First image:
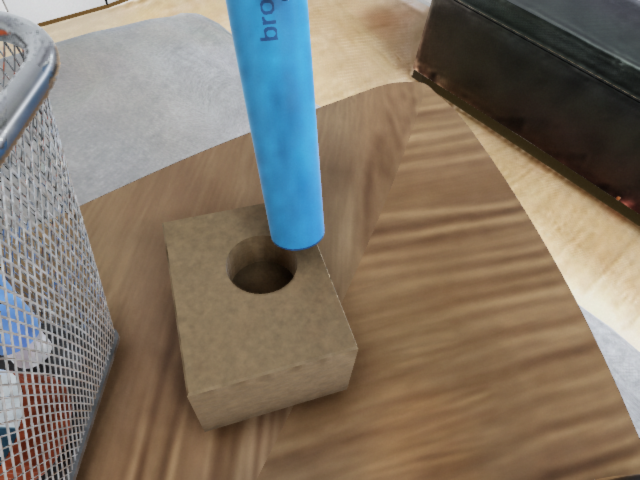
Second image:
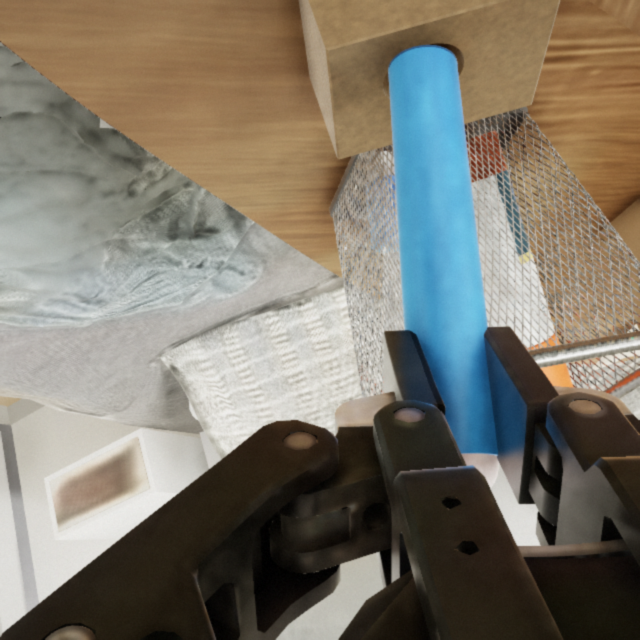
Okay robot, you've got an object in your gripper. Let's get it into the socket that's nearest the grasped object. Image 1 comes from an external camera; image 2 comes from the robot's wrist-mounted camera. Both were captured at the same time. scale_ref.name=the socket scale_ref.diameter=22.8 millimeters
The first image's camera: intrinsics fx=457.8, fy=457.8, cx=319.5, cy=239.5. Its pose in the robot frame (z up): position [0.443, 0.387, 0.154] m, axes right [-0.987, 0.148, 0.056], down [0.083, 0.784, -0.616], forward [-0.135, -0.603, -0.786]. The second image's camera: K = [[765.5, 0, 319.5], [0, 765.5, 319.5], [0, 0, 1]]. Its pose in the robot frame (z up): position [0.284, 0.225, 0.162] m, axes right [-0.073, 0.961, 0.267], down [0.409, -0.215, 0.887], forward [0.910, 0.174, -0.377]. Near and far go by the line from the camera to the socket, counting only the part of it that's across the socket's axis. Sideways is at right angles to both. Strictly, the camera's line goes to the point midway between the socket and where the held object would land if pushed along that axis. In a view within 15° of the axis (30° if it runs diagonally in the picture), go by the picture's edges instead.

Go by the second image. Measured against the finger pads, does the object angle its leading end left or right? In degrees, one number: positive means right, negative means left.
1
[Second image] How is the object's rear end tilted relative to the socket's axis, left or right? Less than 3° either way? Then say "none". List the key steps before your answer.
Leading end at (422, 67)
50 mm back along its center line: (438, 251)
If it were straight, that would be at (492, 236)
The difference has a component of 55.5 px left
At about 4.5 px/mm, that's 55.5 / 4.5 = 12.3 mm
Its rear end leans asin(12.3 / 50) = 14° that way, so its leading end points right
Final answer: Left
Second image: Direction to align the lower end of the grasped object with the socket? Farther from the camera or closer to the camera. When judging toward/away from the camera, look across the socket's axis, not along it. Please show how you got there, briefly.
The second image: leading end at (422, 67), socket at (423, 75)
The first image: leading end at (297, 232), socket at (261, 263)
Let g be the gap along the axis, d the offset away from the second image's camera, and s the offset to the right in the second image
s ≈ 0.5 mm
In the second image it looks -1.8 mm out along the axis: 0.81 g + 0.59 d = -1.8
In the first image it looks 12.1 mm across the axis (right is positive): -0.9 d + 0.45 s = 12.1
Solving: g = 7.4 mm, d = -13.2 mm
Final answer: Farther
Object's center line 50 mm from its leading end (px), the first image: (276, 76)
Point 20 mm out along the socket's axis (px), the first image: (258, 223)
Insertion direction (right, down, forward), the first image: [-0.06, 0.62, 0.79]
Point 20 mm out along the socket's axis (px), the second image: (448, 134)
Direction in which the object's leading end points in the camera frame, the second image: [-0.03, -0.95, 0.32]
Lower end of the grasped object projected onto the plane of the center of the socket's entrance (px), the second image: (413, 45)
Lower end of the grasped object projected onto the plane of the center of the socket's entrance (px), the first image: (297, 246)
